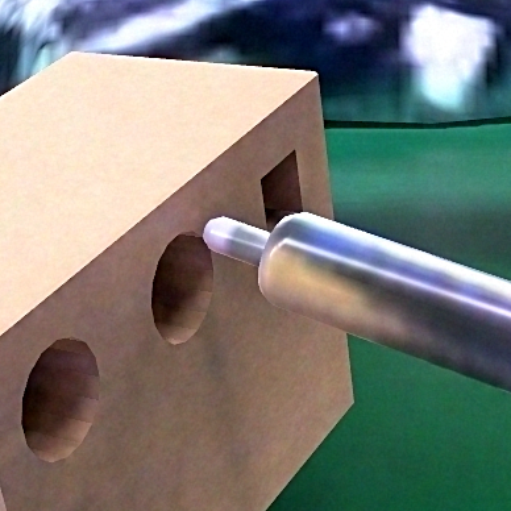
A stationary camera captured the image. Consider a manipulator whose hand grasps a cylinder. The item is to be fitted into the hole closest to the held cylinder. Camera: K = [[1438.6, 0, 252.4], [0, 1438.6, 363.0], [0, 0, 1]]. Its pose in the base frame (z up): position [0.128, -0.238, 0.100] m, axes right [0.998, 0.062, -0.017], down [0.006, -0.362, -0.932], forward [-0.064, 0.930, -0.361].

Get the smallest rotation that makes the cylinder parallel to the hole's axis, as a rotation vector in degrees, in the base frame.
[-5, -10, -1]
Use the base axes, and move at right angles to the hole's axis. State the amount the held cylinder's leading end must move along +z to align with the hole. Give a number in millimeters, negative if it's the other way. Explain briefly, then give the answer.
Move toward the bottom of the picture ≈ 6.8 mm, along [-0.15, -0.31, -0.94]
Move to the far side ≈ 0.0 mm, along [0.42, 0.84, -0.34]
z: 6.8 × -0.94 + 0.0 × -0.34 = -6.4 mm
=> -6.4
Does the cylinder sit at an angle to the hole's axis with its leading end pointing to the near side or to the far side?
near side
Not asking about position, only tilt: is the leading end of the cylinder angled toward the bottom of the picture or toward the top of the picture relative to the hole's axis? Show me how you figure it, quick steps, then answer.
Leading end at (209, 230)
30 mm back along its center line: (455, 317)
If it were straight, that would be at (459, 267)
The difference has a component of 50.0 px toward the bottom of the picture
At about 9.75 px/mm, that's 50.0 / 9.75 = 5.1 mm
Its tail end leans asin(5.1 / 30) = 10° that way, so its leading end points toward the top of the picture
=> up
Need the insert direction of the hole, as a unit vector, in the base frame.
[-0.89, 0.45, 0.00]
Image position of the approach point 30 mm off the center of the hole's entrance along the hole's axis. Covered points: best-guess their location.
(428, 329)
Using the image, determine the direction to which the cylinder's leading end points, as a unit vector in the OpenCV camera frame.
[-0.86, -0.34, 0.38]
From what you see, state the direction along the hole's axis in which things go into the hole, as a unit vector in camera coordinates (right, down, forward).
[-0.86, -0.17, 0.48]
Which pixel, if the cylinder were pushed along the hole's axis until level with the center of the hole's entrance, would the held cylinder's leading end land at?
(192, 228)
